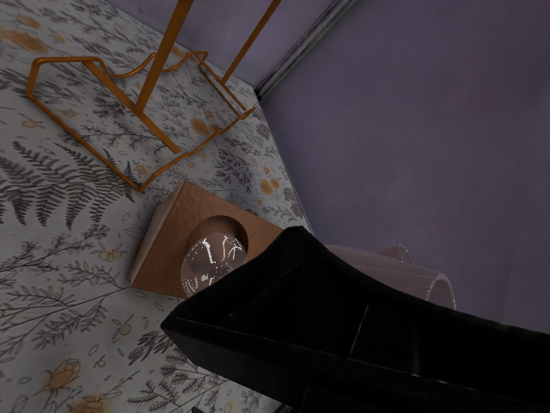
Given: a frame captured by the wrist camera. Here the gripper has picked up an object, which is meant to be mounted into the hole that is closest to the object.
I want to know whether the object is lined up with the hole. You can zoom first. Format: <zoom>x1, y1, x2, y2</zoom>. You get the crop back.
<zoom>130, 160, 300, 330</zoom>
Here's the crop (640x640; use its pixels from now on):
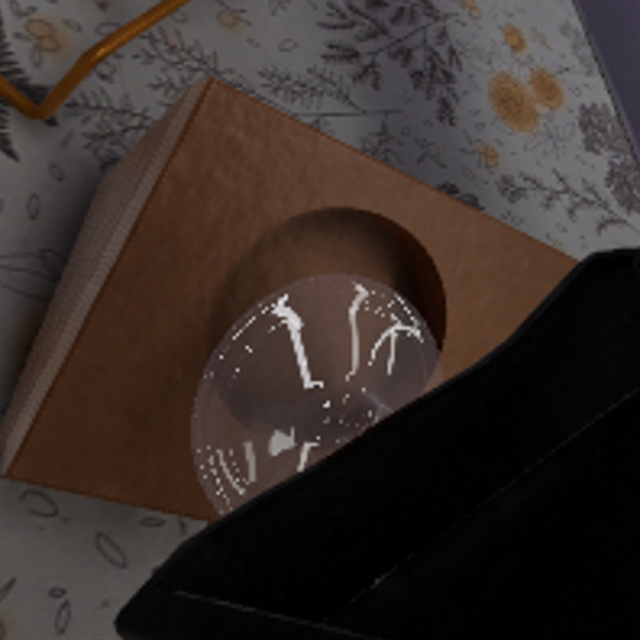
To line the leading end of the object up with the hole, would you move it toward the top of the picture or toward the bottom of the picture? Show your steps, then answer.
Leading end at [328, 406], hole at [336, 328]
Gap along the axis ≈ 26.5 mm
Pushed straight in, it lands at [300, 381]
Its miss has a component of 47.7 px toward the bottom of the picture
Scale that way ≈ 3.36 px/mm
Offset = 47.7 / 3.36 = 14.2 mm
=> up
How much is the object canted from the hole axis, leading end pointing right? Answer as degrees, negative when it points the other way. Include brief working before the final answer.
Leading end at [328, 406]
20 mm back along its center line: [364, 421]
If it were straight, that would be at [353, 429]
The difference has a component of 11.8 px right
At about 4.05 px/mm, that's 11.8 / 4.05 = 2.9 mm
Its rear end leans asin(2.9 / 20) = 8° that way, so its leading end points left
=> -8
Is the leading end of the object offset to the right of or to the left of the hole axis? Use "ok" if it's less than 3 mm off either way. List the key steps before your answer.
Leading end at [328, 406], hole at [336, 328]
Gap along the axis ≈ 26.5 mm
Pushed straight in, it lands at [300, 381]
Its miss has a component of 37.0 px left
Scale that way ≈ 3.41 px/mm
Offset = 37.0 / 3.41 = 10.9 mm
=> left
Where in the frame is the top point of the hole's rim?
[335, 207]
